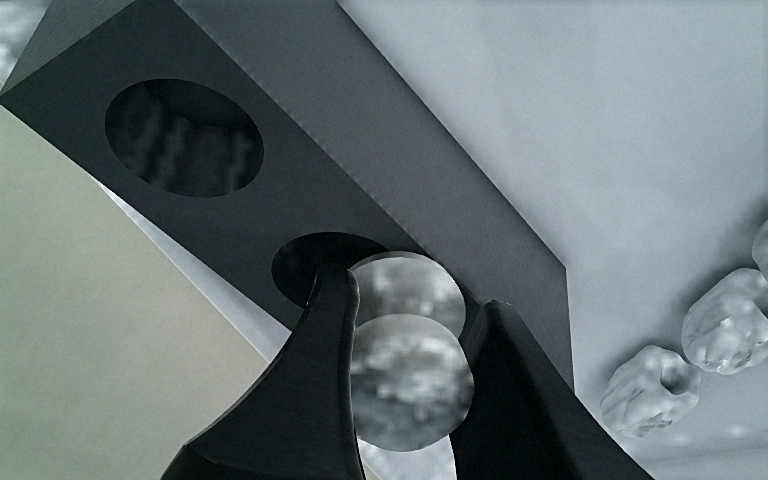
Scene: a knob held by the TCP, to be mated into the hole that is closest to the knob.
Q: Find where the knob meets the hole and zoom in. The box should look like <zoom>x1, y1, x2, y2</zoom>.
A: <zoom>110, 20, 570, 480</zoom>
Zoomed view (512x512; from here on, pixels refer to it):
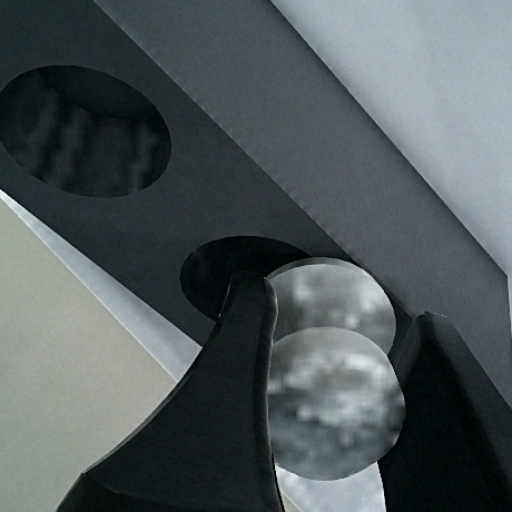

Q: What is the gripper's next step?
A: Tilt the knob's tail end 5 deg to the left and 19 deg away from the viewer, pivoting on its leading end. Move the knob 12.2 mm to the left and 0.5 mm toward the viewer. Then push it straight in.
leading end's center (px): (318, 317)
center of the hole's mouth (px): (255, 286)
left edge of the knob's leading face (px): (245, 312)
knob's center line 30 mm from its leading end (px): (326, 425)
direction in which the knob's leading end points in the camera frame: [-0.03, -0.51, 0.86]
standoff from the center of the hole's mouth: 5.0 mm
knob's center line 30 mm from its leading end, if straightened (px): (305, 462)
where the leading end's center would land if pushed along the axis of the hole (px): (319, 296)
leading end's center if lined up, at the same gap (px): (252, 307)
